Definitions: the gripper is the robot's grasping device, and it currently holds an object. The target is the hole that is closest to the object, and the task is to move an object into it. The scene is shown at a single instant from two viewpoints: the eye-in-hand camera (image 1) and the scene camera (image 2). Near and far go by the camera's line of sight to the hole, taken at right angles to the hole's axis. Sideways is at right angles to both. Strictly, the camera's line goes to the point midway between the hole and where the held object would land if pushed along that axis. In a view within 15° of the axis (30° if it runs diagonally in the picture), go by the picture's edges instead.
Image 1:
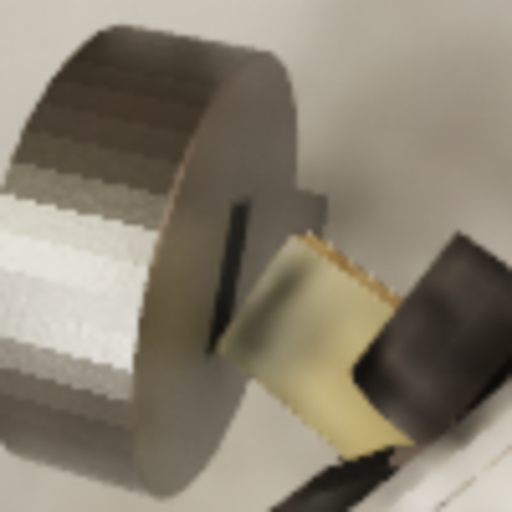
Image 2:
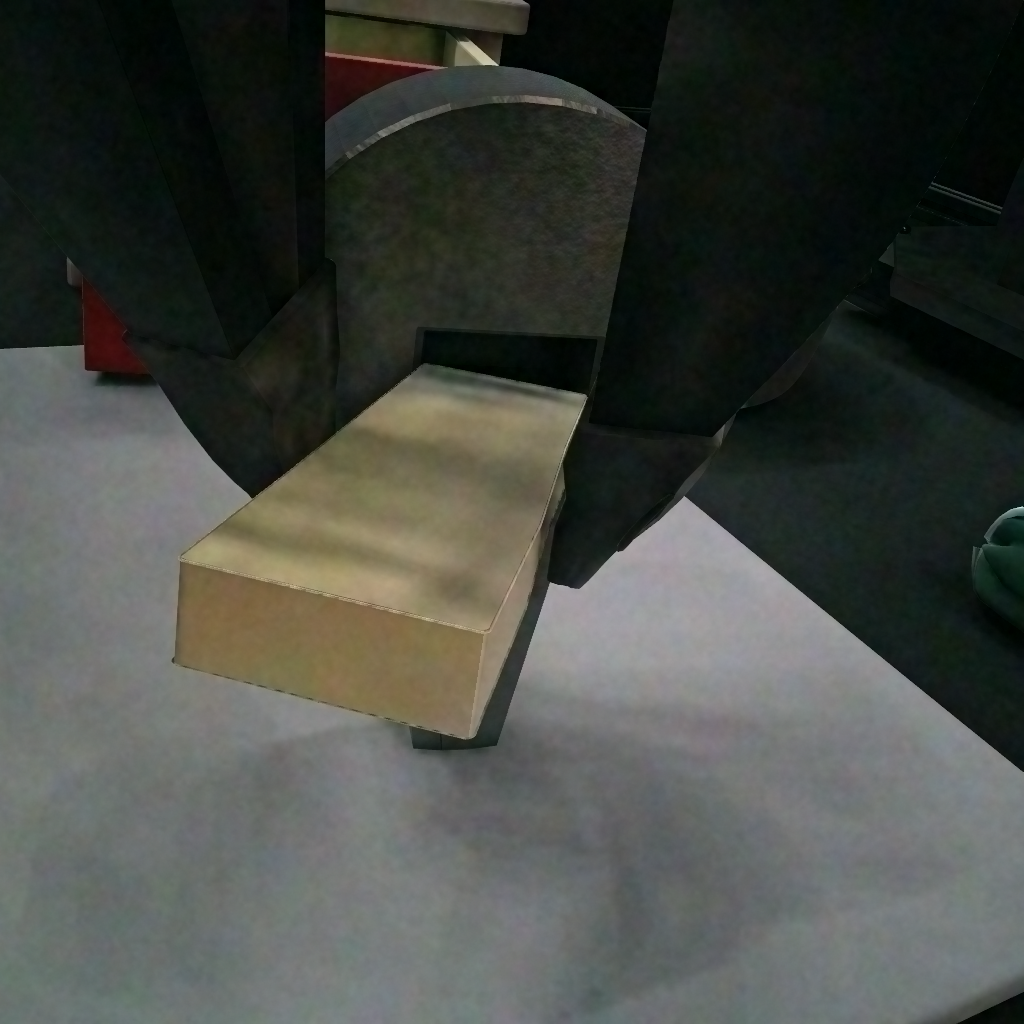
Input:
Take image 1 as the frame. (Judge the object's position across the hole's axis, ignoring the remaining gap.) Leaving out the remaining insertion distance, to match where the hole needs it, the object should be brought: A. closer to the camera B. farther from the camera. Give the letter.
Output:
A
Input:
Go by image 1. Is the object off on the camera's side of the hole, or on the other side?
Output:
the other side
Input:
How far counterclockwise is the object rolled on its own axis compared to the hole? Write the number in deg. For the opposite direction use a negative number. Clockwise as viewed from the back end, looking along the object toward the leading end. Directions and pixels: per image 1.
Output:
-2
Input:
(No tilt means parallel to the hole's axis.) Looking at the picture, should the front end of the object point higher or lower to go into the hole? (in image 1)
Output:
lower
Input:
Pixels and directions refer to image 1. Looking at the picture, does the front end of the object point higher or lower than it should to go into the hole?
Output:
higher
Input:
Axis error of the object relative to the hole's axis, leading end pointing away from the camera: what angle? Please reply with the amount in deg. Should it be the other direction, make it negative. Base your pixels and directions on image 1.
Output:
+2
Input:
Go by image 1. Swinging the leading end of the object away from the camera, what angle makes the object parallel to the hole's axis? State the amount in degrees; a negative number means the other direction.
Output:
-2
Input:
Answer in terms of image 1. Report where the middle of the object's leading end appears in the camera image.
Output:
[262, 288]
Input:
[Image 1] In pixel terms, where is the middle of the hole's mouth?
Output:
[229, 277]
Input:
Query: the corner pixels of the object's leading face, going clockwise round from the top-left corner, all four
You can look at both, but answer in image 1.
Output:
[290, 232], [311, 230], [237, 339], [214, 347]
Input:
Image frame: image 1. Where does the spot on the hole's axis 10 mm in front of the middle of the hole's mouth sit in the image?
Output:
[285, 290]
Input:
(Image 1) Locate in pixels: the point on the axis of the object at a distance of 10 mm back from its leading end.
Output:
[307, 324]
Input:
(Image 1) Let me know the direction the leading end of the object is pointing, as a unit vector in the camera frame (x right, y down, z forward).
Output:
[-0.76, -0.59, 0.28]
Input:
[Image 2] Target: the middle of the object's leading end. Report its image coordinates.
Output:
[499, 410]
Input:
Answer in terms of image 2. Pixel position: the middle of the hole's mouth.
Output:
[507, 370]
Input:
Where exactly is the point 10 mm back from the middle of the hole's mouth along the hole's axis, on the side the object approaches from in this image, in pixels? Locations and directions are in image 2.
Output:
[521, 397]
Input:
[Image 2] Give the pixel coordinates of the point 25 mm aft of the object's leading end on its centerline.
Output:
[462, 460]
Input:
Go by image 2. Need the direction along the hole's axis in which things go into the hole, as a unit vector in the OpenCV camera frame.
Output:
[-0.20, -0.49, 0.85]
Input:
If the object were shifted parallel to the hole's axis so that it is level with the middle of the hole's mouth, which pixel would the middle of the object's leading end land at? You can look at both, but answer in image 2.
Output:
[493, 396]
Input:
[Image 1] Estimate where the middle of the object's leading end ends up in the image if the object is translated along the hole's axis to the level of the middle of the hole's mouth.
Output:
[235, 281]
